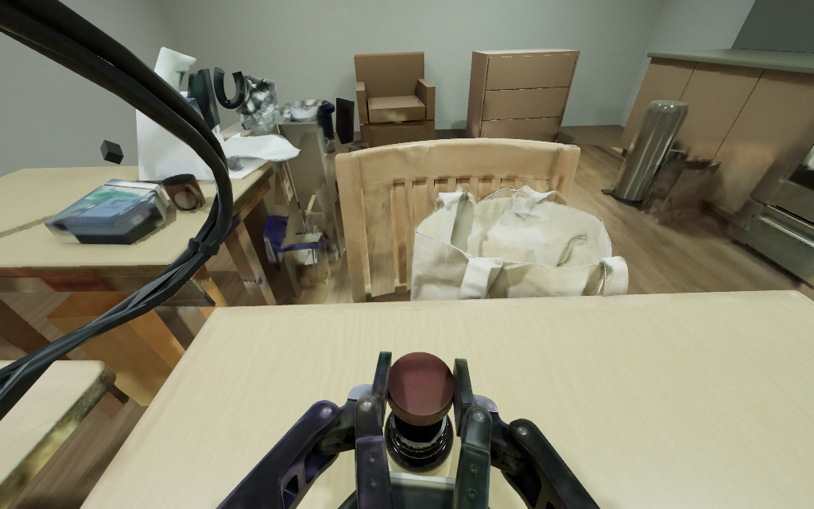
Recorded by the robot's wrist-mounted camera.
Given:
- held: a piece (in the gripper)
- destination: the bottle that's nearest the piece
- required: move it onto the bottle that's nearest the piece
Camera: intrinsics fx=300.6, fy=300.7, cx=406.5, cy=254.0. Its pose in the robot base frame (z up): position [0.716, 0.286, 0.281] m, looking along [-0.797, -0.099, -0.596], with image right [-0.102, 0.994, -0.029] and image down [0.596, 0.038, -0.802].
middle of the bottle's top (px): (418, 415)
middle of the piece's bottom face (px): (419, 390)
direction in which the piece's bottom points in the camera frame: [-0.04, 0.79, 0.61]
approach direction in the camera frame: [0.03, 0.80, 0.60]
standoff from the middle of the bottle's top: 17 mm
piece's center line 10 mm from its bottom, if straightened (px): (419, 381)
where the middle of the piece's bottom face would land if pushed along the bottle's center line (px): (419, 404)
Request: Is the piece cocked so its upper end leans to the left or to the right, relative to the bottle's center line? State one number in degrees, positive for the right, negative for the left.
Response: 4
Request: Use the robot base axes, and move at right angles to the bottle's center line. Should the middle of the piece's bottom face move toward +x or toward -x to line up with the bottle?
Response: +x
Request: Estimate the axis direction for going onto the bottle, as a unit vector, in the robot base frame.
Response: [0.00, 0.00, -1.00]
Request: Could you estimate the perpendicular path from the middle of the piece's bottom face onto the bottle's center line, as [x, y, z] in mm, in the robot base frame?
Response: [7.1, -0.4, 0.0]
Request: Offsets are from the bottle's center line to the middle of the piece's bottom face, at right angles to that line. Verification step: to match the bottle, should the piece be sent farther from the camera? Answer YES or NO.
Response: NO
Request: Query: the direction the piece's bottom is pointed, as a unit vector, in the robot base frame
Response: [-0.02, -0.07, -1.00]
